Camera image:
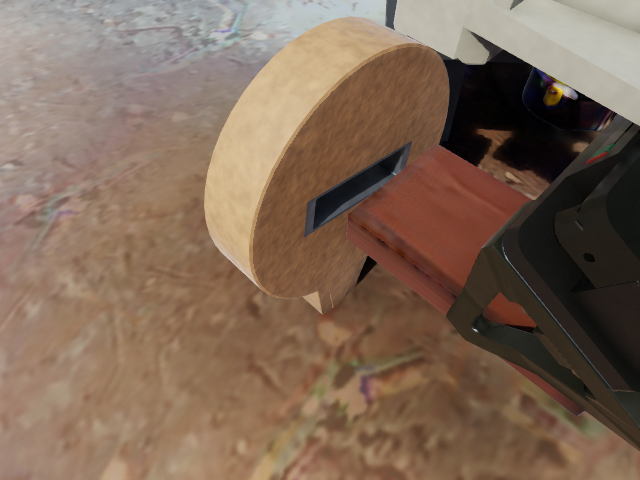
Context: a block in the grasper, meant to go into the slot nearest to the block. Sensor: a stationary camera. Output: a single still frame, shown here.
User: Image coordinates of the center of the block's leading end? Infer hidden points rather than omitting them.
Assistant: (391, 189)

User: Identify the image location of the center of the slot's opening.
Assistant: (361, 186)

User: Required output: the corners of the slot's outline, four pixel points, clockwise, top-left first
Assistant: (316, 199), (405, 146), (397, 176), (312, 230)

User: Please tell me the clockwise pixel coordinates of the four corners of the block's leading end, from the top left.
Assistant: (346, 214), (435, 141), (429, 168), (345, 239)

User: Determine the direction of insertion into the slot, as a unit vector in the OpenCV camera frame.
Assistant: [-0.70, -0.56, 0.45]

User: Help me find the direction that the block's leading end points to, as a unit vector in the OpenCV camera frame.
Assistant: [-0.70, -0.56, 0.43]

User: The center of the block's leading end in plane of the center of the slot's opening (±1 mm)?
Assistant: No

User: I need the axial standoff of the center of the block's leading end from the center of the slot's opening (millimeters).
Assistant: 13.6 mm

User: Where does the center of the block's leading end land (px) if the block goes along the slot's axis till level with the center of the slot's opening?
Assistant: (370, 175)

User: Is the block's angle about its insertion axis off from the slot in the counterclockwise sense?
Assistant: Yes.
